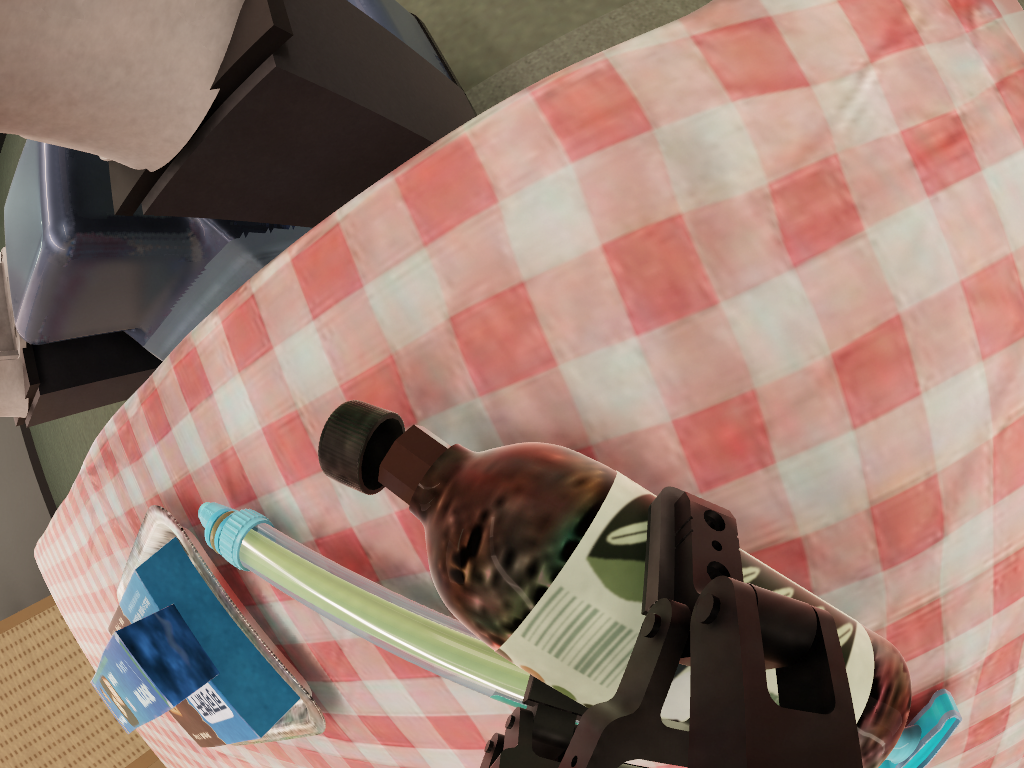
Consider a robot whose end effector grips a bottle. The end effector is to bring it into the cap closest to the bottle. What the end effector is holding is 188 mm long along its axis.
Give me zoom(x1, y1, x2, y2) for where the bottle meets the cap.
zoom(270, 340, 610, 680)
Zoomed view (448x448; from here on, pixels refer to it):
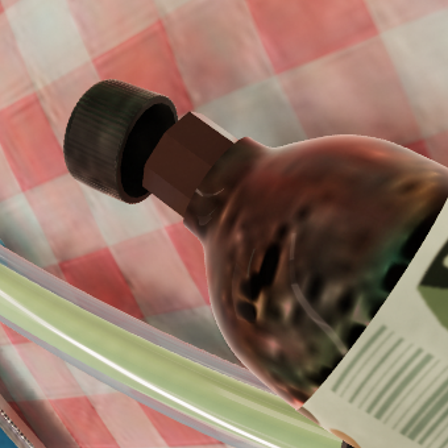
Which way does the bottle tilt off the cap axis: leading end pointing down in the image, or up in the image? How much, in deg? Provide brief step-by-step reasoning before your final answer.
Leading end at (172, 149)
50 mm back along its center line: (342, 268)
If it were straight, that would be at (367, 215)
The difference has a component of 59.7 px down in the image
At about 4.39 px/mm, that's 59.7 / 4.39 = 13.6 mm
Its back end leans asin(13.6 / 50) = 16° that way, so its leading end points up in the image
Answer: Up, 16°
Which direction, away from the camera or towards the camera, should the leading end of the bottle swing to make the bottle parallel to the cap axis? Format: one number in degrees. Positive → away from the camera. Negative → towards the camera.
6
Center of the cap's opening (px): (149, 150)
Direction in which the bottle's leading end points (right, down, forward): [-0.82, -0.52, 0.22]
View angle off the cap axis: 62°
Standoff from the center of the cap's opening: 5.7 mm
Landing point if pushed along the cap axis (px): (153, 142)
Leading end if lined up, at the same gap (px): (168, 158)
